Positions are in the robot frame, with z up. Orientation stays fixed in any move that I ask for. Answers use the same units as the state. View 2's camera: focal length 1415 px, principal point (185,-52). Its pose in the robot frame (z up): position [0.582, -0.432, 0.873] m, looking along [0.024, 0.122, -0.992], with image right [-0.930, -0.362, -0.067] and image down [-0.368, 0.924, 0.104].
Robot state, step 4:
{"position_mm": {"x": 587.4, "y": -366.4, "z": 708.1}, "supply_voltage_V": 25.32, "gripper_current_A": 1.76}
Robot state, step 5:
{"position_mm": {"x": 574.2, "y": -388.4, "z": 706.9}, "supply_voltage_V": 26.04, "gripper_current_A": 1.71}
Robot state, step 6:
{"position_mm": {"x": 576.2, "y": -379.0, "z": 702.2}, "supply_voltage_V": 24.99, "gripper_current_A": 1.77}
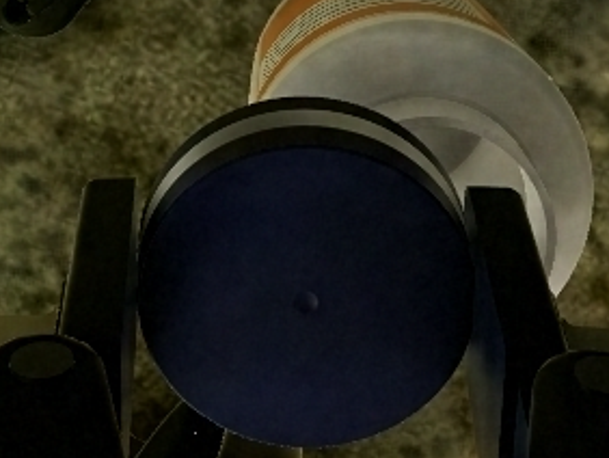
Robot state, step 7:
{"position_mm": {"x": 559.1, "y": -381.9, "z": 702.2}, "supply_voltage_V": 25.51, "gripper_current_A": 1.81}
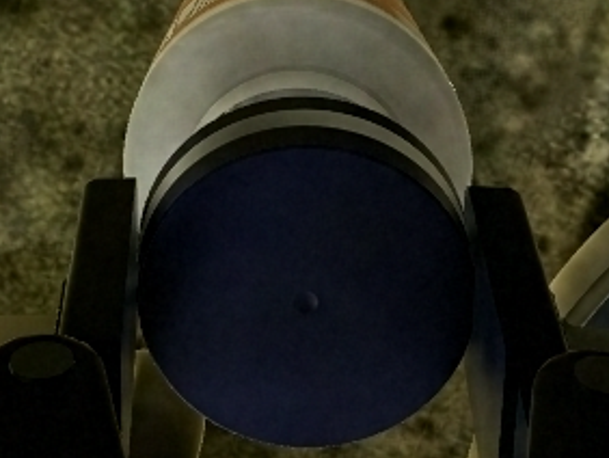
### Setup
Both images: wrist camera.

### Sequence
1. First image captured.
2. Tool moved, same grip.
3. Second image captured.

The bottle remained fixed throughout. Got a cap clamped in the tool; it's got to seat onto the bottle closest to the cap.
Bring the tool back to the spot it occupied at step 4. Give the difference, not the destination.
{"x": 28.3, "y": 15.5, "z": 5.9}

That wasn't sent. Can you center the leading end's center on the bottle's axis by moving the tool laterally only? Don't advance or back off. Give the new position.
{"x": 560.3, "y": -383.9, "z": 702.2}

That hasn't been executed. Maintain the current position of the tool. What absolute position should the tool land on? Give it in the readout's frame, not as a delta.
{"x": 559.1, "y": -381.9, "z": 702.2}
